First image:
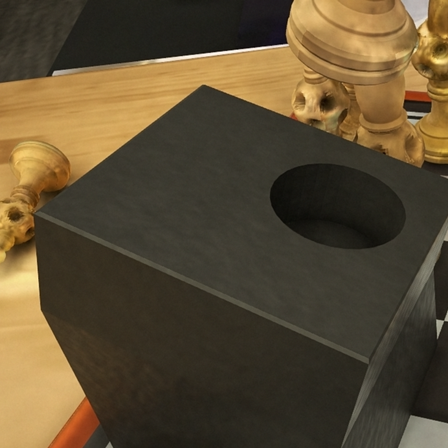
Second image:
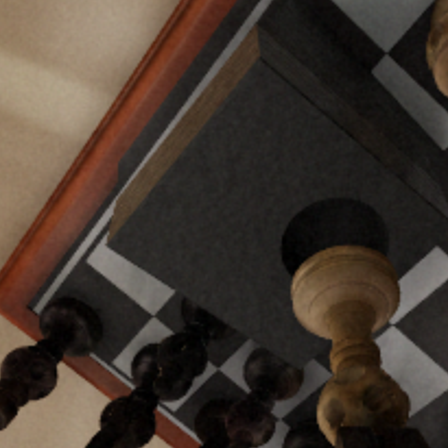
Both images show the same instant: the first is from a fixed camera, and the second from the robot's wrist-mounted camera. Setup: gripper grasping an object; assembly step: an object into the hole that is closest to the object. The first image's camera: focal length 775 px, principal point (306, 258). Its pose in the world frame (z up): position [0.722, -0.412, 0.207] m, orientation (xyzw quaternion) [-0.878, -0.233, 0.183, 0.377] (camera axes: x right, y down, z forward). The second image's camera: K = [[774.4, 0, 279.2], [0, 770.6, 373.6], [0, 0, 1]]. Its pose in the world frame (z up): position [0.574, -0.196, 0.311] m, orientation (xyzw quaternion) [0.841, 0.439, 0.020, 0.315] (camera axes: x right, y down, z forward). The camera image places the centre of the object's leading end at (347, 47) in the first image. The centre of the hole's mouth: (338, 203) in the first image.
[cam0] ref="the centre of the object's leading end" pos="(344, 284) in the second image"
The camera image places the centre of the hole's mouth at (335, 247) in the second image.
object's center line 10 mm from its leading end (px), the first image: (358, 8)
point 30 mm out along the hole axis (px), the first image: (364, 96)
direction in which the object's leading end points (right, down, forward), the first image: [-0.20, 0.63, 0.75]
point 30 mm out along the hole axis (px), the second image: (346, 301)
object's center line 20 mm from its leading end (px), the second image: (352, 338)
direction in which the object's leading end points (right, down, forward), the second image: [-0.04, -0.75, 0.66]
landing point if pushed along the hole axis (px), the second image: (329, 218)
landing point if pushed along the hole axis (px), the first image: (318, 179)
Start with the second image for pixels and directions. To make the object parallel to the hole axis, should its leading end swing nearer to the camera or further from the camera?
further
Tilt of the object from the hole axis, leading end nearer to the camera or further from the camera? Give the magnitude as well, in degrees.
8.7 deg nearer
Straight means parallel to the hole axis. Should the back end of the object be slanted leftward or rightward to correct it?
It should be slanted rightward.
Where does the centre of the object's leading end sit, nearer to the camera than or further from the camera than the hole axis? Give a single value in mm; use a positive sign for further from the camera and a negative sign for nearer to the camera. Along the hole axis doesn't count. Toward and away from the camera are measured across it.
-10.2
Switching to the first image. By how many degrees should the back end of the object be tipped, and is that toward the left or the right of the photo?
3.3°, toward the left.
